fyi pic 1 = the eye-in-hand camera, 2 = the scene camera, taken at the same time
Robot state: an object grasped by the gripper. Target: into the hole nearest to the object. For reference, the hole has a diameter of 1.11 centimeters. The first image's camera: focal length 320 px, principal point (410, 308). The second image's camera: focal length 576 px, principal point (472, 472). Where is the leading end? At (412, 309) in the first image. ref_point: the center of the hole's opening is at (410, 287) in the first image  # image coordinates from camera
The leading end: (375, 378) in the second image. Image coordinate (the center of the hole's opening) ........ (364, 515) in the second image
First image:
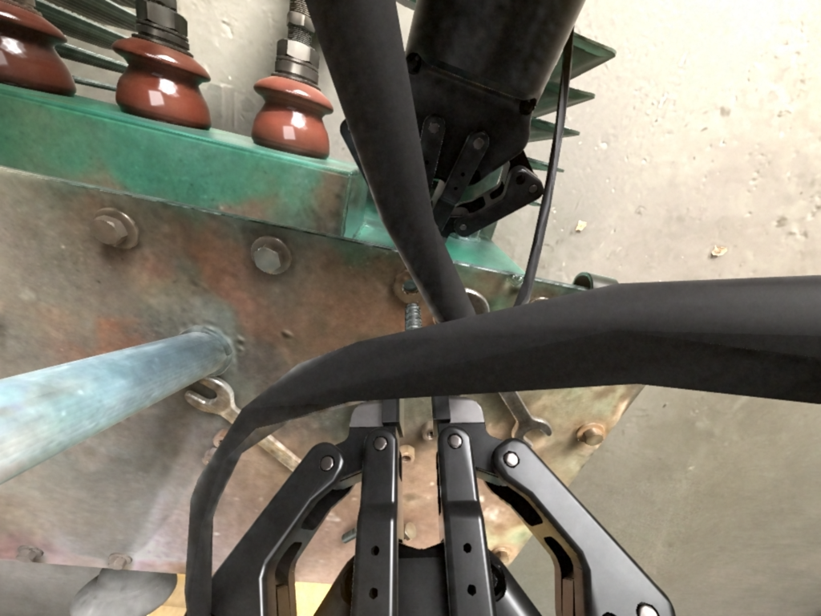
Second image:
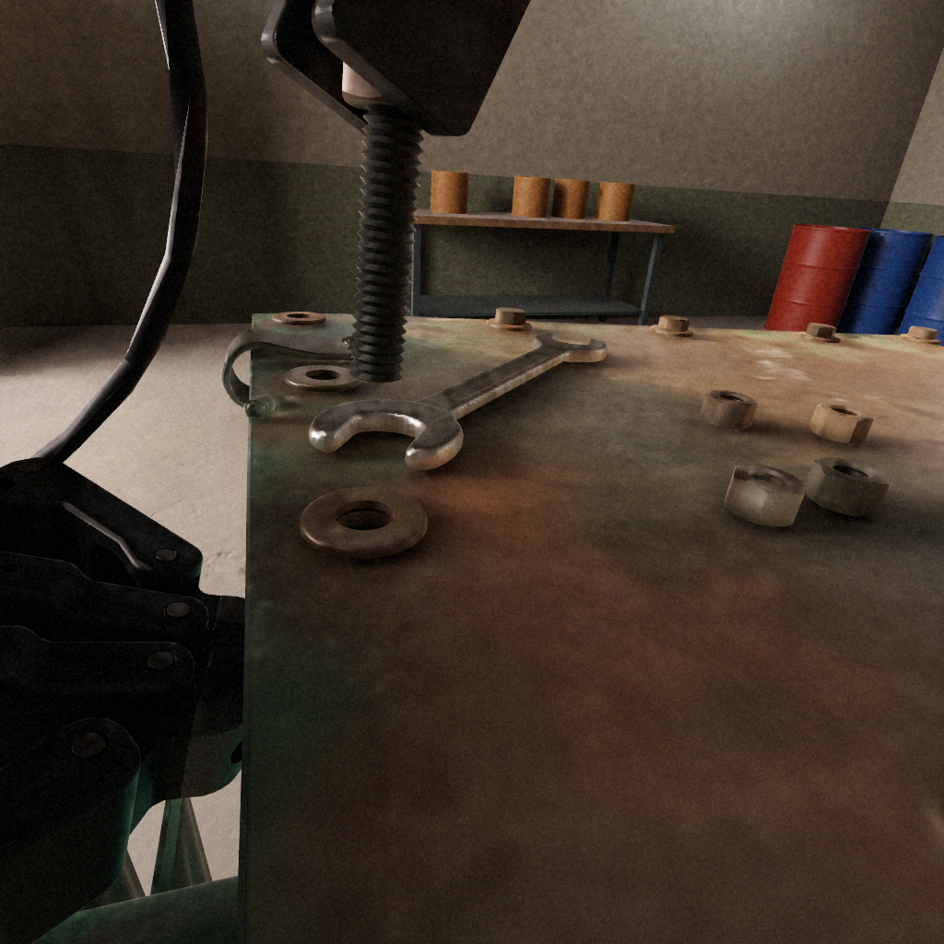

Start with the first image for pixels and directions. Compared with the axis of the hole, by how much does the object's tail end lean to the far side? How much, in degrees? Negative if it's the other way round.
+3
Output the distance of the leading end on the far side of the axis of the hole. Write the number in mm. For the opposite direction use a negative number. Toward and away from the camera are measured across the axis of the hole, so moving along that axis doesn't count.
+1.6
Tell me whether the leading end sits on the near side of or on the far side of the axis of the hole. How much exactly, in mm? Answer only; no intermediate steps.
1.6 mm to the far side
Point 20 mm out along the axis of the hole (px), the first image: (411, 301)
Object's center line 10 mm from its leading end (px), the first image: (413, 318)
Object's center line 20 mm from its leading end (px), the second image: (384, 256)
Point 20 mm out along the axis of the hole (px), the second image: (367, 417)
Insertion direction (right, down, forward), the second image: [-0.10, 0.90, 0.43]
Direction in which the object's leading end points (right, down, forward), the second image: [-0.14, 0.90, 0.40]
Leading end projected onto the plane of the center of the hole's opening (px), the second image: (372, 513)
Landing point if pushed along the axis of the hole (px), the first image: (411, 289)
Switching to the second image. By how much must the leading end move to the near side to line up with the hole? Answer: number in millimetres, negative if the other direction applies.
+1.0
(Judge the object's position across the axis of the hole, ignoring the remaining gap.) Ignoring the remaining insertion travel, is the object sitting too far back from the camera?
Yes.
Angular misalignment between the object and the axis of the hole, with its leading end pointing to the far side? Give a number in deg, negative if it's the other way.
-1
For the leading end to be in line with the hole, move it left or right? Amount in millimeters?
1.3 mm left
